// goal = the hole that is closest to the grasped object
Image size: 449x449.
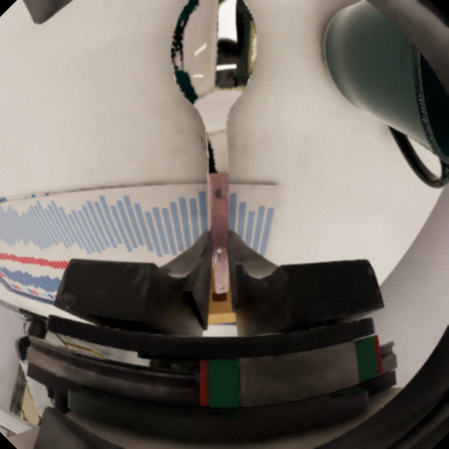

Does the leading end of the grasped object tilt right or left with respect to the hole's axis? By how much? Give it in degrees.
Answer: Right, 1°

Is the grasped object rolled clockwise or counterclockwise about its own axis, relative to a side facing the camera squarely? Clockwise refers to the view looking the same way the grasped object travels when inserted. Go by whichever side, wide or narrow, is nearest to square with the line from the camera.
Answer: Counterclockwise

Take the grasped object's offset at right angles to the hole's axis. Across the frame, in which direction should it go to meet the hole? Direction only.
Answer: left

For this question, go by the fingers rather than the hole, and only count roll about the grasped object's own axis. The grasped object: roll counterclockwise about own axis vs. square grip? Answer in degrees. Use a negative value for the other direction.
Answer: 13

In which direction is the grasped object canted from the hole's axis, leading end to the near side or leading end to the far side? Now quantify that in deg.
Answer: Near side, 3°

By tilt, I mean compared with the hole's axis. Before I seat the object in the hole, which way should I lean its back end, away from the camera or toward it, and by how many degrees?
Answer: Toward the camera, by 3 degrees.

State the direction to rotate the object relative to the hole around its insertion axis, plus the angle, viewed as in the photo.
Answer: clockwise, 8°

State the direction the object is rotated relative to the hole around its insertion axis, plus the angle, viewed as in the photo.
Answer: counterclockwise, 8°
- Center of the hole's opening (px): x=219, y=296
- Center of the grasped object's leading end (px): x=221, y=290
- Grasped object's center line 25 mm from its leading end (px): x=220, y=274
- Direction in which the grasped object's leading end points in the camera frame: [0.01, 0.79, 0.61]
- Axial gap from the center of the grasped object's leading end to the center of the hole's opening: 10.4 mm
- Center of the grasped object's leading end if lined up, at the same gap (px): x=219, y=291
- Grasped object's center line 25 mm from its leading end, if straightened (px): x=221, y=275
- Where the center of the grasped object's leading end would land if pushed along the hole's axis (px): x=221, y=296
